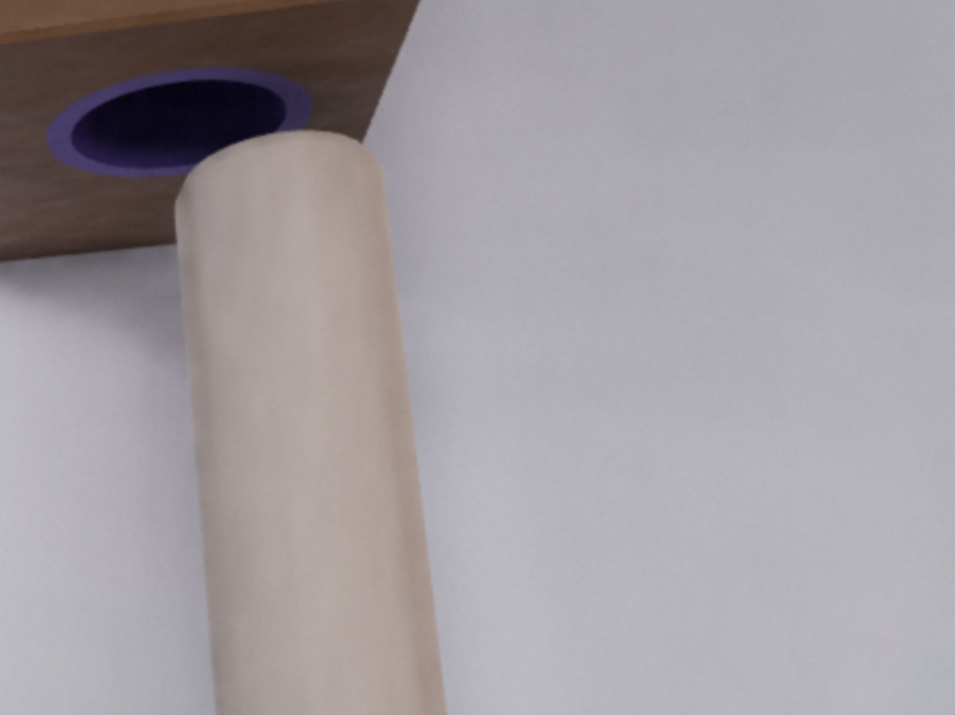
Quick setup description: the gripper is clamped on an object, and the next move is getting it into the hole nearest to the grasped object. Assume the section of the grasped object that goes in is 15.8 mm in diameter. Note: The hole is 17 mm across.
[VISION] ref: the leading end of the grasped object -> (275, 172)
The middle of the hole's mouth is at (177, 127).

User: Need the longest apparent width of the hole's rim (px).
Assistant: 218

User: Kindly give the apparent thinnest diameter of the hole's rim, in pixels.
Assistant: 84

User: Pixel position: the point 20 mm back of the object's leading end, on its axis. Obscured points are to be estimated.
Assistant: (299, 418)

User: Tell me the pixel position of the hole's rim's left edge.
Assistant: (71, 143)

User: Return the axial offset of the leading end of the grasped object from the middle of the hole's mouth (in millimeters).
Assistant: 5.1

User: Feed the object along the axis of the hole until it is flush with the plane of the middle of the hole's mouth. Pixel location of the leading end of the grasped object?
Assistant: (270, 109)

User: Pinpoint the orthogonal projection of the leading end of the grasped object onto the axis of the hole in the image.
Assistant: (181, 189)

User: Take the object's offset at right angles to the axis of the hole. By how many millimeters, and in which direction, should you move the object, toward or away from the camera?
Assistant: 0.8 mm away from the camera

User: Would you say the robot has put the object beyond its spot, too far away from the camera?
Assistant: No

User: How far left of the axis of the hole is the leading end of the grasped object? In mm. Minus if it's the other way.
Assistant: -7.2

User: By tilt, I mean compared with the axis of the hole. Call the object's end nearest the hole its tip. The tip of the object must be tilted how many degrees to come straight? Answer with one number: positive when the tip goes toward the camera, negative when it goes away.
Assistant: +7°

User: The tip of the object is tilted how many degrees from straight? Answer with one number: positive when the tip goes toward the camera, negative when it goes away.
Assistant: -7°

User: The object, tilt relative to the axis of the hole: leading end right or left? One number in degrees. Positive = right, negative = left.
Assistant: -1

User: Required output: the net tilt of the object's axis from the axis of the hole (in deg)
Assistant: 8
